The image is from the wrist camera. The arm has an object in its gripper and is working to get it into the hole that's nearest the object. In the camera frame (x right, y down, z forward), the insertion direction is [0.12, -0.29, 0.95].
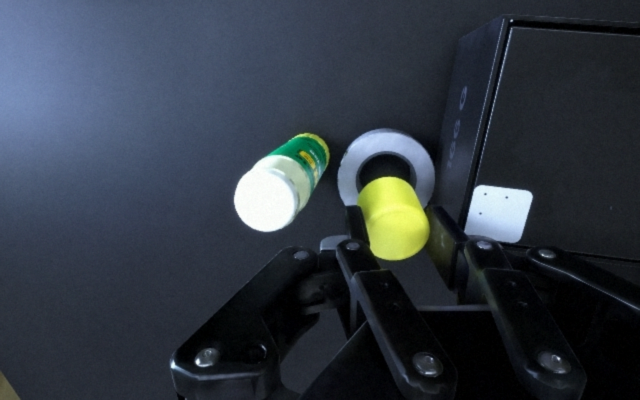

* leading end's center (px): [386, 203]
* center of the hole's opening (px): [385, 180]
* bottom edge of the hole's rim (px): [384, 206]
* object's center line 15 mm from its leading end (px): [391, 218]
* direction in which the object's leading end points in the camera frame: [0.01, -0.48, 0.88]
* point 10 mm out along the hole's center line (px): [386, 185]
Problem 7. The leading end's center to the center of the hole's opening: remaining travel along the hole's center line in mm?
Can't tell exactly from nearly end-on: probably 28 to 52 mm. A look from the side would help.
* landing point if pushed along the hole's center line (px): [383, 185]
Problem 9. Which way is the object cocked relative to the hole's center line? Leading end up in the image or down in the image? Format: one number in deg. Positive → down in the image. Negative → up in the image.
-12
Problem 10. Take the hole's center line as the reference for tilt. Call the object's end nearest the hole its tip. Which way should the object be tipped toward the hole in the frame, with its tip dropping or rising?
dropping
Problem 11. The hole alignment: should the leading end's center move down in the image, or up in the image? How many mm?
2.7 mm up
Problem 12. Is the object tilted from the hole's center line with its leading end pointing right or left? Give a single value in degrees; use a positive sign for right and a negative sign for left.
-7
